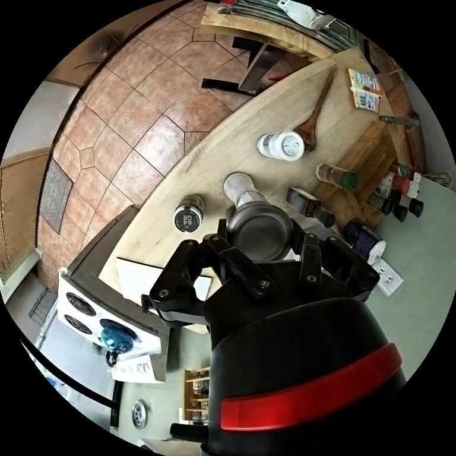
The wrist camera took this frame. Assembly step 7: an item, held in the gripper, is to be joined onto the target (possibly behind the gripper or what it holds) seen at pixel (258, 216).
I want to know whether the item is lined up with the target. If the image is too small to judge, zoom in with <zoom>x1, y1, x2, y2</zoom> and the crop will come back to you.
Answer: <zoom>170, 180, 280, 290</zoom>
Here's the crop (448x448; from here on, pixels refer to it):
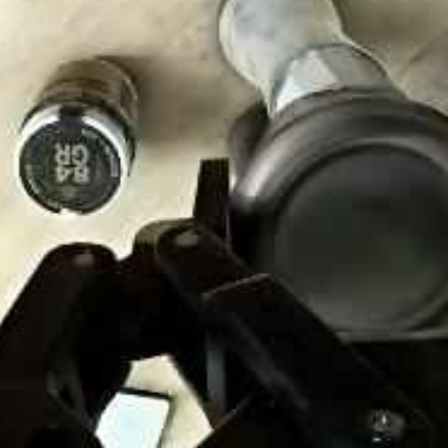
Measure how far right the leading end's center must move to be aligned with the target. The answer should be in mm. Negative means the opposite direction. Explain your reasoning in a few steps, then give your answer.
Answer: Leading end at (332, 167), target at (361, 147)
Gap along the axis ≈ 8.2 mm
Pushed straight on, it lands at (326, 156)
Its miss has a component of 34.3 px left
Scale that way ≈ 3.05 px/mm
Offset = 34.3 / 3.05 = 11.2 mm
=> 11.2
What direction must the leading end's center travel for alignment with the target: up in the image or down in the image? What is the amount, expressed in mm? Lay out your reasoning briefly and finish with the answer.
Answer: Leading end at (332, 167), target at (361, 147)
Gap along the axis ≈ 8.2 mm
Pushed straight on, it lands at (326, 156)
Its miss has a component of 7.9 px down in the image
Scale that way ≈ 2.92 px/mm
Offset = 7.9 / 2.92 = 2.7 mm
=> Up, 2.7 mm
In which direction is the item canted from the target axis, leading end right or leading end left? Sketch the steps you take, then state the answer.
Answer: Leading end at (332, 167)
50 mm back along its center line: (363, 228)
If it were straight, that would be at (381, 258)
The difference has a component of 20.1 px left
At about 4.03 px/mm, that's 20.1 / 4.03 = 5.0 mm
Its tail end leans asin(5.0 / 50) = 6° that way, so its leading end points right
=> Right
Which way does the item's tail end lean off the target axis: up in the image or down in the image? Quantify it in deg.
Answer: Up, 9°
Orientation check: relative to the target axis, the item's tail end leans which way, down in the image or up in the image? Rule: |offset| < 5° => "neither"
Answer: Up
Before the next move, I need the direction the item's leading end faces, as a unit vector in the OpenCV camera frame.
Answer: [-0.01, -0.32, 0.95]
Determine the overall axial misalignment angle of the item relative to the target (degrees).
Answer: 11°
